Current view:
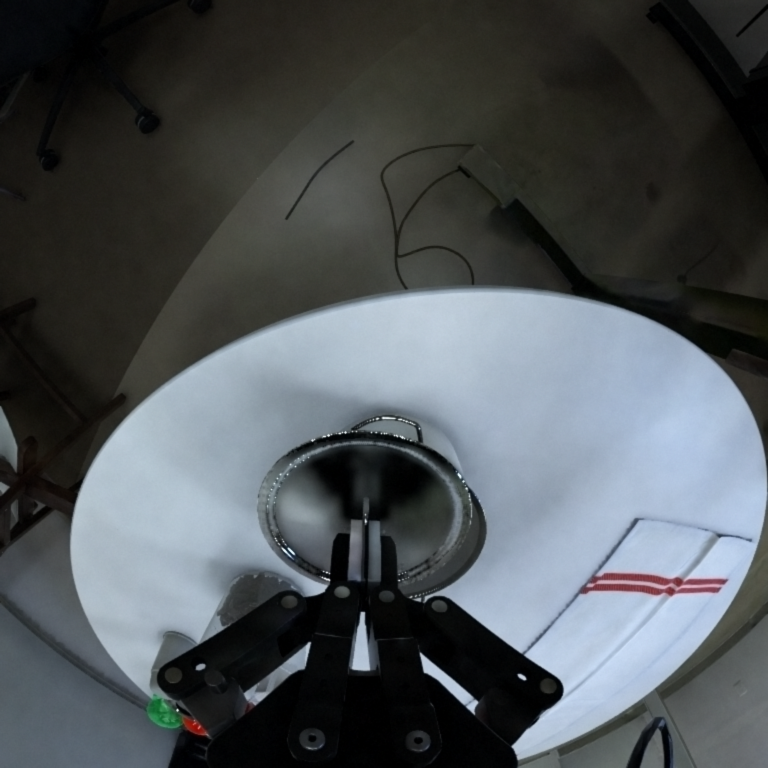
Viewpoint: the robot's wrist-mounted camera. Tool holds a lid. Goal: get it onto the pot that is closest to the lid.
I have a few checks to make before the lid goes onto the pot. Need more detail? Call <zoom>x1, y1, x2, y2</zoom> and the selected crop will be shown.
<zoom>90, 310, 510, 730</zoom>
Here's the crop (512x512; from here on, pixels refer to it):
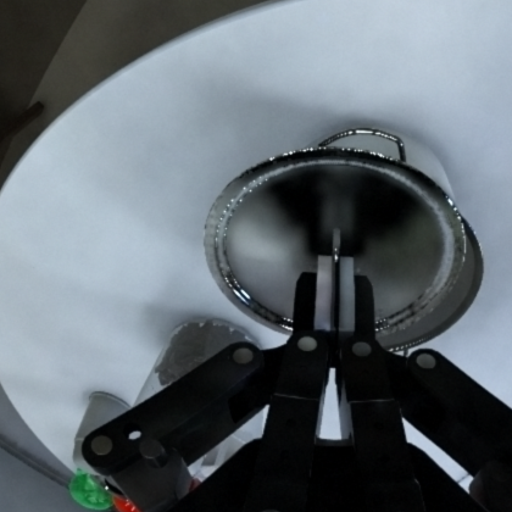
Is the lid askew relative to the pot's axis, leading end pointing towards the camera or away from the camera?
towards
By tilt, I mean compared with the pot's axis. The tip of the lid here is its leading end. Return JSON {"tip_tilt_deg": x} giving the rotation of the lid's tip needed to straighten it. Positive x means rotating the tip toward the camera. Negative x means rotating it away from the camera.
{"tip_tilt_deg": -3.2}
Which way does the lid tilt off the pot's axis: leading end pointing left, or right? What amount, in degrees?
left, 0.3°
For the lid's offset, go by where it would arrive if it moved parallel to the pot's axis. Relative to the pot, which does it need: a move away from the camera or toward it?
away
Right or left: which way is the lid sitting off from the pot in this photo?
left
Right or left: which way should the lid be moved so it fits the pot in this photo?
right
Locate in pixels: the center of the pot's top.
(369, 283)
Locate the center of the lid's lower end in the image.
(334, 256)
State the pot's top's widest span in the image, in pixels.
230 px
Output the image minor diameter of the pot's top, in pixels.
171 px
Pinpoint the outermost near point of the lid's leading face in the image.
(330, 158)
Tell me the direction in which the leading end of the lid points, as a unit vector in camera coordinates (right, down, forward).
[-0.02, -0.36, 0.93]
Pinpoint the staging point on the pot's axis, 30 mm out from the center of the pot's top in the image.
(372, 336)
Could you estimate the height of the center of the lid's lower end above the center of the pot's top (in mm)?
4.7 mm
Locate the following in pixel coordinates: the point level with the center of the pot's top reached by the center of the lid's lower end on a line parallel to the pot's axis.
(334, 249)
